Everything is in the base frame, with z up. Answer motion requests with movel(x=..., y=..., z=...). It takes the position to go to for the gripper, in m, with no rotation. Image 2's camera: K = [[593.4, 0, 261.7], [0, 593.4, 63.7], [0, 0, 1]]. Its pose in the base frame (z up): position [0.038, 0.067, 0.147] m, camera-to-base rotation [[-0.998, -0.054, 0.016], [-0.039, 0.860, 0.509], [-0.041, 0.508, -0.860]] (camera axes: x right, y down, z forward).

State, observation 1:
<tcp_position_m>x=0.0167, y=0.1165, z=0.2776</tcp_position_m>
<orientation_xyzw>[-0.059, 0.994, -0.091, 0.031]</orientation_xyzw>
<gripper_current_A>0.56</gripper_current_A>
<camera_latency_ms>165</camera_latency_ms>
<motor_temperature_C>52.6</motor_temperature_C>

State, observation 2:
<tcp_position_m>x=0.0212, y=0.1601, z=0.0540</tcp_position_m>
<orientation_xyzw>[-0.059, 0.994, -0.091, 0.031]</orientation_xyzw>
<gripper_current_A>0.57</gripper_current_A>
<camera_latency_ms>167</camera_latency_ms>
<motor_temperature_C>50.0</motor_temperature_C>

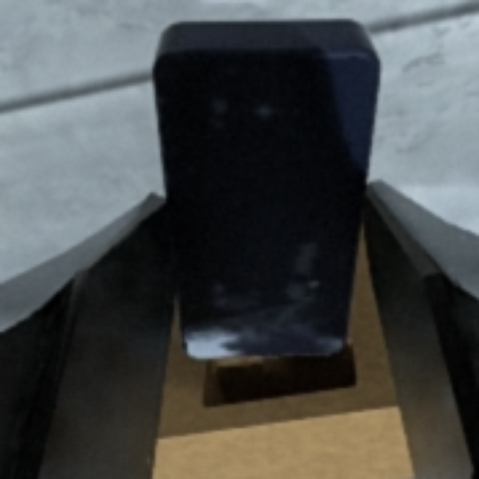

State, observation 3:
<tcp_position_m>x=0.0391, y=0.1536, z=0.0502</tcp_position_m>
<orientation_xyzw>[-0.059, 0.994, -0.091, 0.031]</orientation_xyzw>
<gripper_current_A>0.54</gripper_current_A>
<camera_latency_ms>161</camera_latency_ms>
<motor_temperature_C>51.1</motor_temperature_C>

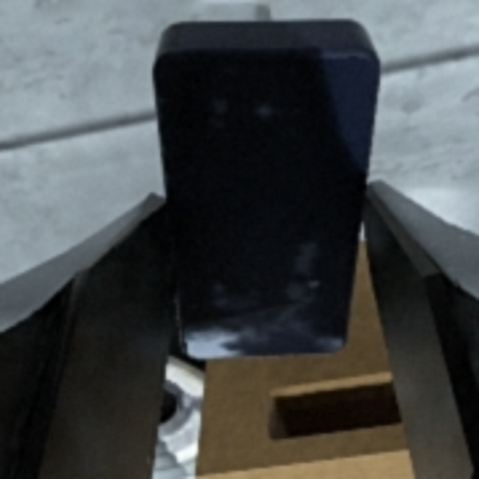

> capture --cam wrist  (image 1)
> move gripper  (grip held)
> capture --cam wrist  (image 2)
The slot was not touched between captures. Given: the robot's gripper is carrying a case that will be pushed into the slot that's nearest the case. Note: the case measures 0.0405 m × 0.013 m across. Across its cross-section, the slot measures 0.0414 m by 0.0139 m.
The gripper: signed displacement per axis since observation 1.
x=0.0224, y=0.0371, z=-0.2274
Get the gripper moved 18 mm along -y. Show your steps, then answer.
Now at x=0.0391, y=0.1536, z=0.0502
Move by x=0.0000, y=-0.0180, z=0.0000
x: 0.0391 + 0.0000 = 0.0391
y: 0.1536 - 0.0180 = 0.1356
z: 0.0502 + 0.0000 = 0.0502
So: movel(x=0.0391, y=0.1356, z=0.0502)
